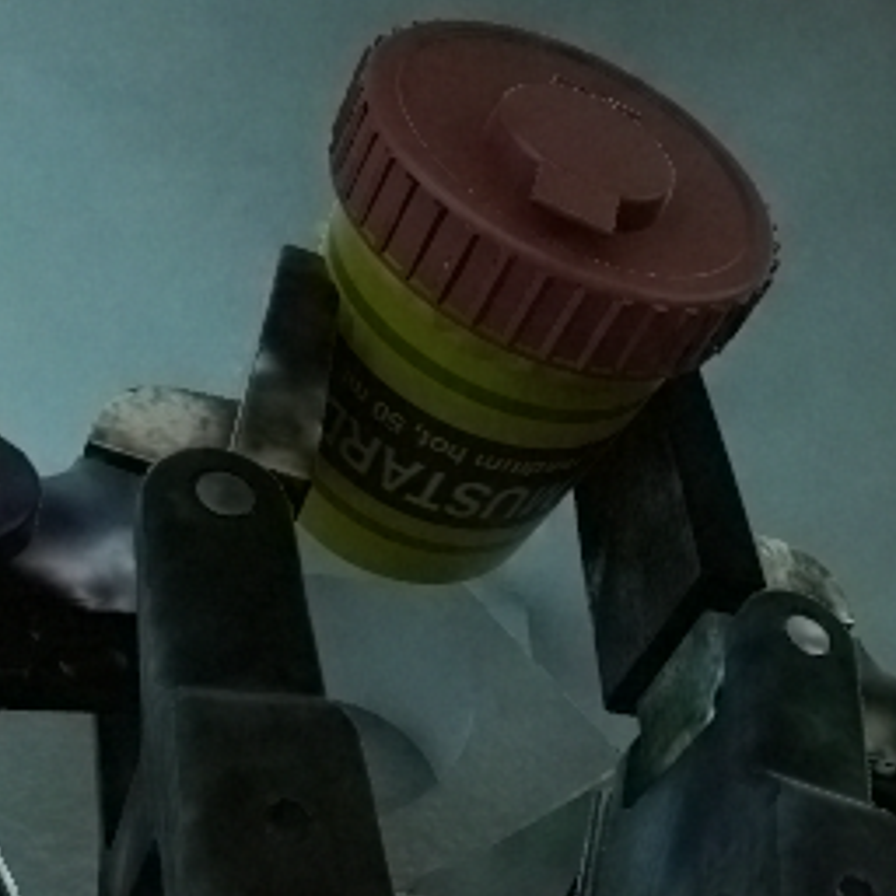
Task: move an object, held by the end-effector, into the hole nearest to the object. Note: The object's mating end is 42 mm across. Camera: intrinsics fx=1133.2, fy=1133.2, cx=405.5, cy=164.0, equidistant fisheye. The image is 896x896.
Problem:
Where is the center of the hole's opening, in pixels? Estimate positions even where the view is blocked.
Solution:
(315, 690)
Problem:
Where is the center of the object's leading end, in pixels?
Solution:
(398, 469)
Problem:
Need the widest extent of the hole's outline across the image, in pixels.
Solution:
317
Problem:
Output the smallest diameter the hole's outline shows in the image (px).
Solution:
249
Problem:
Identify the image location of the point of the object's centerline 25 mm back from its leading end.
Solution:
(472, 339)
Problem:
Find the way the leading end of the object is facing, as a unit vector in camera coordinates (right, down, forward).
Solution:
[-0.35, 0.78, 0.52]
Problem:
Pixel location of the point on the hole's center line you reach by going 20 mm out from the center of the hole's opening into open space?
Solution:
(322, 605)
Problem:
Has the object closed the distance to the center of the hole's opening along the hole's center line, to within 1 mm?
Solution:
no
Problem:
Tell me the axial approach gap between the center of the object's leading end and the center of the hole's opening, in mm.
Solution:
36.6
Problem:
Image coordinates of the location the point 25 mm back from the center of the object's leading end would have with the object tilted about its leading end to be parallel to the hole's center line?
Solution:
(418, 316)
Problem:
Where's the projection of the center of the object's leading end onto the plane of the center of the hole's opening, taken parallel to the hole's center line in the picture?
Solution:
(374, 638)
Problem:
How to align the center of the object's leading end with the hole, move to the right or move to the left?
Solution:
left
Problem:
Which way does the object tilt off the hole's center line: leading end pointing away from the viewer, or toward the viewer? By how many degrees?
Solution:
5° away
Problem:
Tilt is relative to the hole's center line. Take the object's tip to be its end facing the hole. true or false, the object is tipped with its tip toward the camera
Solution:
false
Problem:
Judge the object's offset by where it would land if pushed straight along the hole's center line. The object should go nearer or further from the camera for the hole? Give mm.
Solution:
Nearer, 11.0 mm.
